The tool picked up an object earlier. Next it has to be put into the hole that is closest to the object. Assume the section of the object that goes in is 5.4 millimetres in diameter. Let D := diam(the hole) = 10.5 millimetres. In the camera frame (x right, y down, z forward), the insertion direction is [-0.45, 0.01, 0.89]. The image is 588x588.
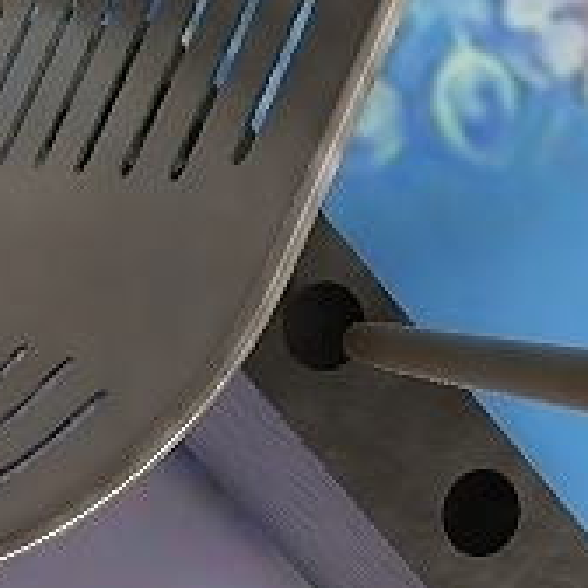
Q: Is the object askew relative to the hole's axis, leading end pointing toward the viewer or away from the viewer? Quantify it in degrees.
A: Away, 9°

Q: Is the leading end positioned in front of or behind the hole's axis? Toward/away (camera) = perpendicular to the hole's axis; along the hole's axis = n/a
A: Behind

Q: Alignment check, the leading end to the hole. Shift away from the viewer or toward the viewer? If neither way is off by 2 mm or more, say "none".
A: Toward
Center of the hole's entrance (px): [324, 326]
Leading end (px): [355, 340]
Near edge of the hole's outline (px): [283, 319]
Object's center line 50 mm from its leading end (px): [499, 362]
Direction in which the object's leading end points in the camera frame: [-0.31, 0.04, 0.95]
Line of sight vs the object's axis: 17°
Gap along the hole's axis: 2 mm
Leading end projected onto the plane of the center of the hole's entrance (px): [346, 339]
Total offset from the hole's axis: 3 mm
